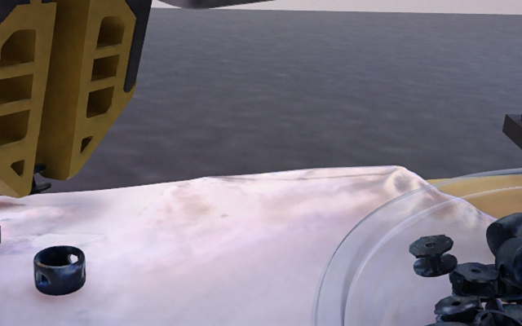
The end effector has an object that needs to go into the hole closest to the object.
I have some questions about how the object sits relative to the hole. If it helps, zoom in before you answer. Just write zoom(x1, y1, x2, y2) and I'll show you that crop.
zoom(0, 160, 120, 280)
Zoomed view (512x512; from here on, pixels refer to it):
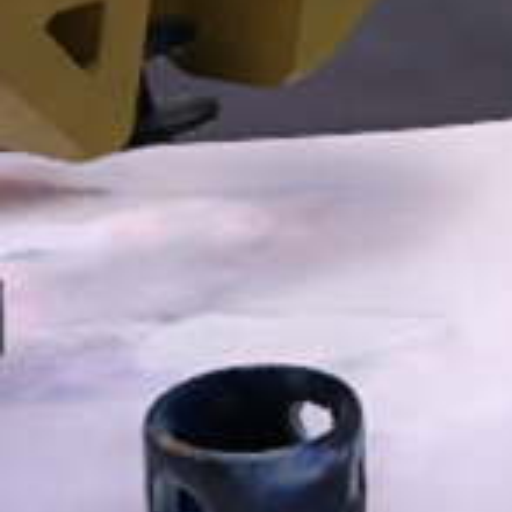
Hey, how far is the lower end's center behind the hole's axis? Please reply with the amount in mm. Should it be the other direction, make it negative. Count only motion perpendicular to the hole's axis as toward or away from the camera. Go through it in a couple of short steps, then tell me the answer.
Lower end at [130, 133], hole at [253, 409]
Gap along the axis ≈ 21.9 mm
Pushed straight in, it lands at [146, 392]
Its miss has a component of 27.2 px away from the viewer
Scale that way ≈ 6.11 px/mm
Offset = 27.2 / 6.11 = 4.5 mm
Answer: 4.5
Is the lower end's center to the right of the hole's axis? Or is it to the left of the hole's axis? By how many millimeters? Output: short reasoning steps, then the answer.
Lower end at [130, 133], hole at [253, 409]
Gap along the axis ≈ 21.9 mm
Pushed straight in, it lands at [146, 392]
Its miss has a component of 105.7 px to the left
Scale that way ≈ 13.69 px/mm
Offset = 105.7 / 13.69 = 7.7 mm
Answer: left, 7.7 mm
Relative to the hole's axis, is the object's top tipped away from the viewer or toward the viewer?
away
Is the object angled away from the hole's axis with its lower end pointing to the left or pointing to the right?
right
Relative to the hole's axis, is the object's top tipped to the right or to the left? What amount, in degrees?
left, 10 degrees
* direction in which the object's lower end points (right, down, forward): [0.16, 0.96, 0.22]
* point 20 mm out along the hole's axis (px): [242, 173]
